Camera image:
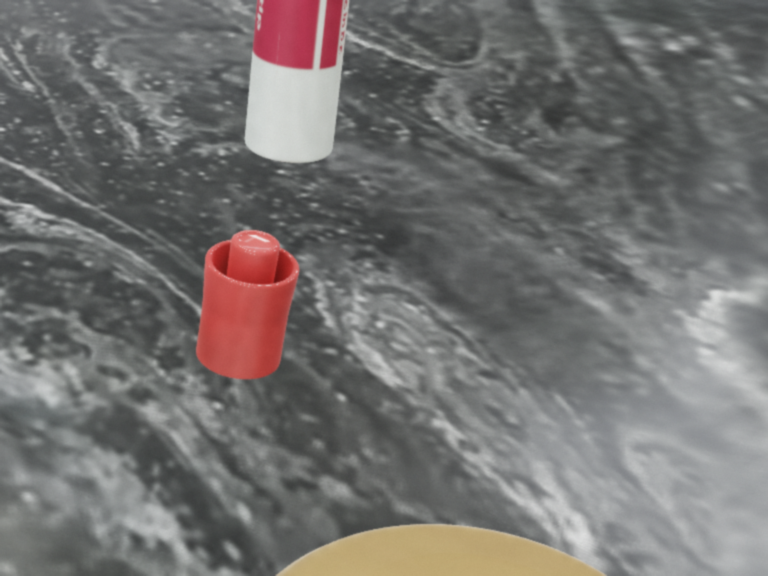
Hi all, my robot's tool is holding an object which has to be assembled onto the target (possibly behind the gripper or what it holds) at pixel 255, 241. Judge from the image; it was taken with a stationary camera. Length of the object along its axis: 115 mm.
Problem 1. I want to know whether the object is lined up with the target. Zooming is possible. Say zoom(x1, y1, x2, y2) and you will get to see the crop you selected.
zoom(100, 20, 420, 340)
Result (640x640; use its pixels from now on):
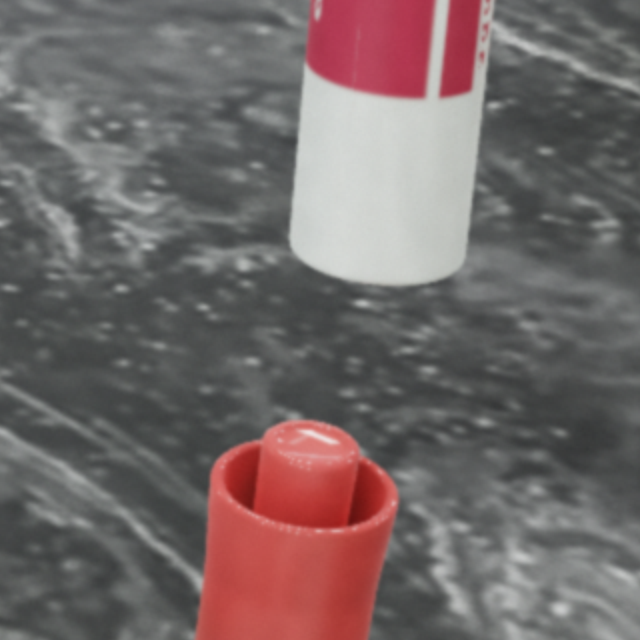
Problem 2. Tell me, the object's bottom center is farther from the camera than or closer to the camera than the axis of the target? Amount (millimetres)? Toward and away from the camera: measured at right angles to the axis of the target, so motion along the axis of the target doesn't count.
1.2 mm closer
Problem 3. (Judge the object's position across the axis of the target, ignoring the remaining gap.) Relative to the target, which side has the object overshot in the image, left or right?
Right
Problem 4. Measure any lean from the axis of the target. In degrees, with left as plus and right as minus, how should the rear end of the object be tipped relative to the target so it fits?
-3°
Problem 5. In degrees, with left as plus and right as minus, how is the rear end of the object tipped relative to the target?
+3°
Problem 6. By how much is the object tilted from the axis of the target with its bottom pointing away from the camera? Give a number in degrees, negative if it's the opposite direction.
-6
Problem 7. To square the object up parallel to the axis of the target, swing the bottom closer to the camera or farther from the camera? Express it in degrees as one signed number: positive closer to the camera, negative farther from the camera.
-6
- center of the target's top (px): (311, 442)
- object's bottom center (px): (376, 254)
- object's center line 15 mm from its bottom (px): (391, 107)
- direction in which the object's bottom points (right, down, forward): [-0.11, 0.90, 0.41]
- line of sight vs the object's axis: 68°
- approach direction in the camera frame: [-0.16, 0.85, 0.50]
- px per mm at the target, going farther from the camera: 5.0
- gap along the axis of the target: 22.1 mm
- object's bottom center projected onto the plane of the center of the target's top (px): (344, 453)
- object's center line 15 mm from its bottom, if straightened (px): (399, 114)
